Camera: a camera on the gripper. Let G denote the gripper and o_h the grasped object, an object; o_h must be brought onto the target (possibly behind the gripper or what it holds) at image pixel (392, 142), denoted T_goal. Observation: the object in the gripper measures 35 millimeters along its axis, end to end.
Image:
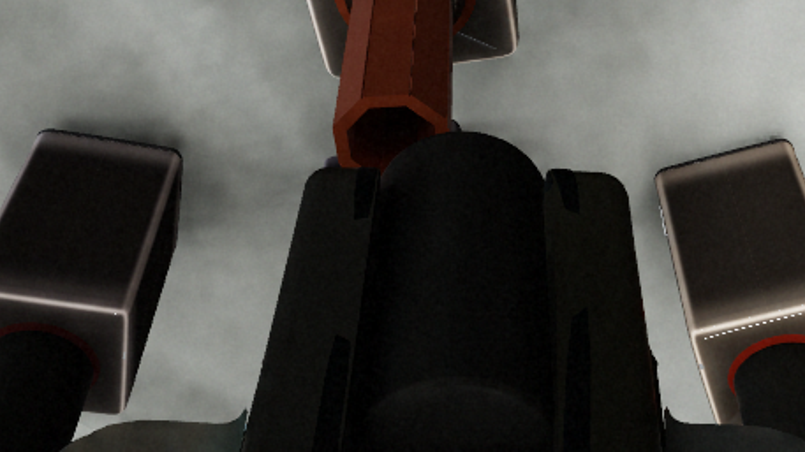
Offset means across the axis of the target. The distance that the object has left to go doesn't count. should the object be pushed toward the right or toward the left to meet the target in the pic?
toward the left

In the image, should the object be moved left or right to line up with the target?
Left

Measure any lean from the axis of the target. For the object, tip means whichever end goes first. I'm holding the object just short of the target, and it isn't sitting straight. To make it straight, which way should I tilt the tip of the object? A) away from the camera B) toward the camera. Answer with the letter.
B
